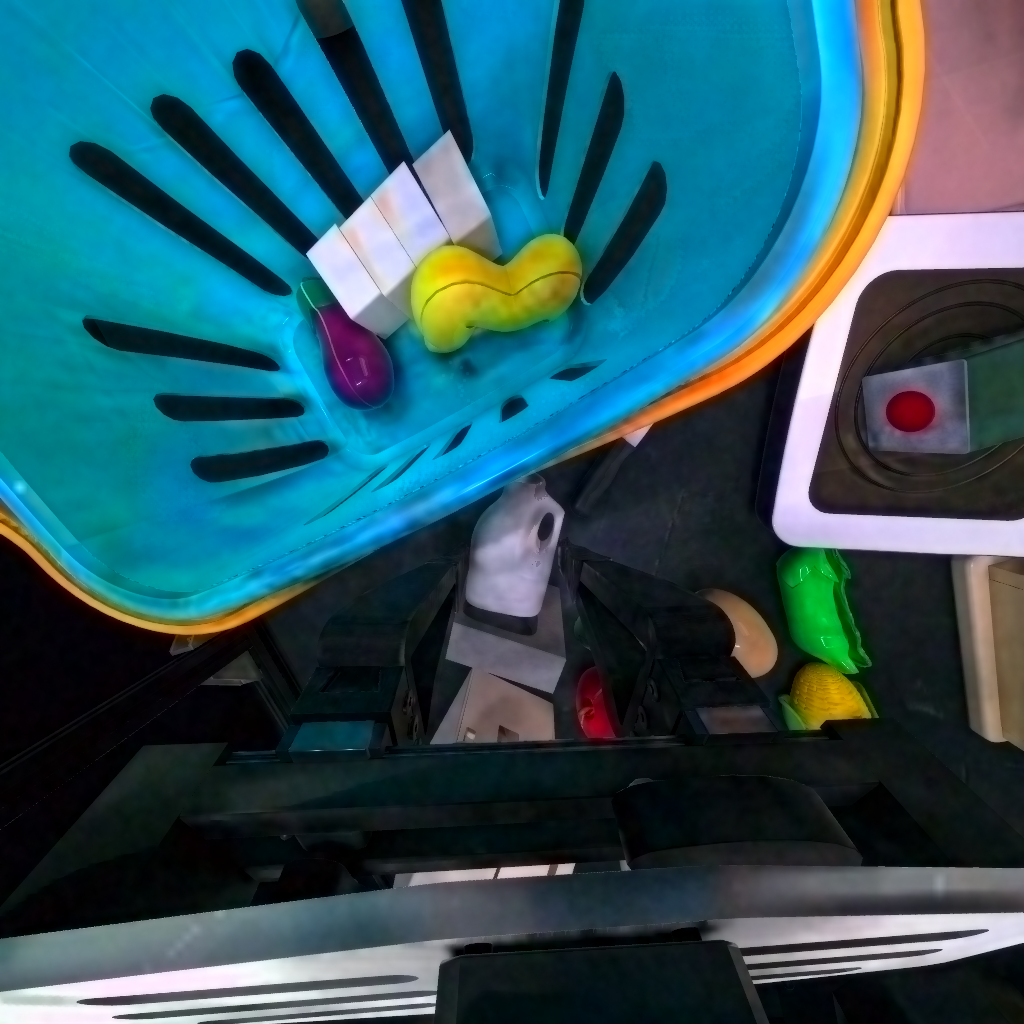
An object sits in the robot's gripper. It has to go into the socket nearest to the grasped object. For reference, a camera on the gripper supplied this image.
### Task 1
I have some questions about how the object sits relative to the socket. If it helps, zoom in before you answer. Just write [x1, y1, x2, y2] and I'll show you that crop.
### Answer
[340, 390, 630, 680]
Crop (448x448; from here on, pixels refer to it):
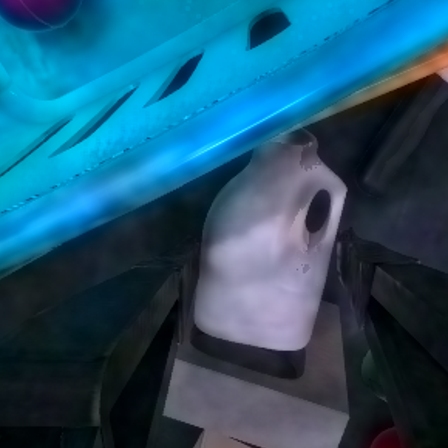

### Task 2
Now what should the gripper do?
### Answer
Tilt the object's rear end 5 degrees right and 13 degrees away from the camera, pivoting on its leading end. Move the object 1 mm right and 4 mm away from the camera. Then push it straight in.

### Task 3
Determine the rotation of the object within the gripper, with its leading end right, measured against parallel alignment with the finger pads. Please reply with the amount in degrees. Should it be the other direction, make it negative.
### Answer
-7
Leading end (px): (253, 317)
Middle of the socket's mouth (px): (249, 341)
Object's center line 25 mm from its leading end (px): (264, 261)
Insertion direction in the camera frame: [-0.28, 0.93, 0.25]
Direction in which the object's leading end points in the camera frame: [-0.15, 0.88, 0.46]
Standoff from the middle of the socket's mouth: 13 mm
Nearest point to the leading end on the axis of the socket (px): (258, 312)
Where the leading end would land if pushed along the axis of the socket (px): (244, 347)
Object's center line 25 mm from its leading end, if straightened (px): (273, 255)
